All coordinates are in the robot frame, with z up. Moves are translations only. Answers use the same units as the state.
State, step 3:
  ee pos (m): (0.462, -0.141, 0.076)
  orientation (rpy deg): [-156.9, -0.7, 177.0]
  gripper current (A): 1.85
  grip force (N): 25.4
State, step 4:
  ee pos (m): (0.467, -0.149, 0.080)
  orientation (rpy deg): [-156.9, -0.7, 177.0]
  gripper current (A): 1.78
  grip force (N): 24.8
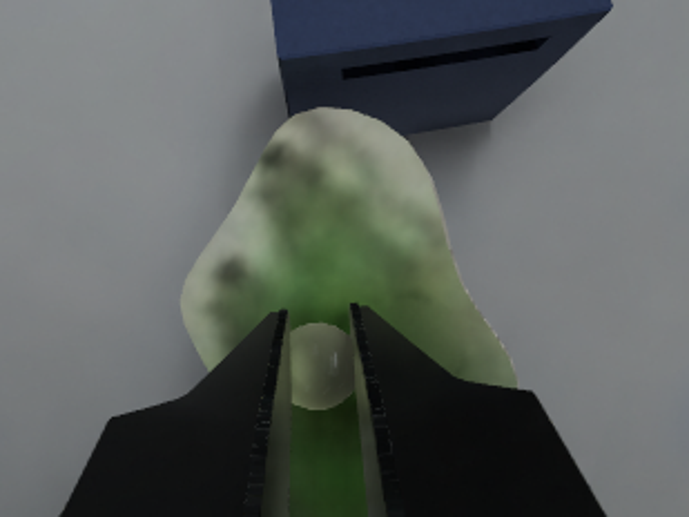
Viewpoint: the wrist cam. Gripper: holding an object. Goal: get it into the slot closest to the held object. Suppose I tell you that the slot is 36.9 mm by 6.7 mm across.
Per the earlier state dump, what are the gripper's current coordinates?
(0.467, -0.149, 0.080)
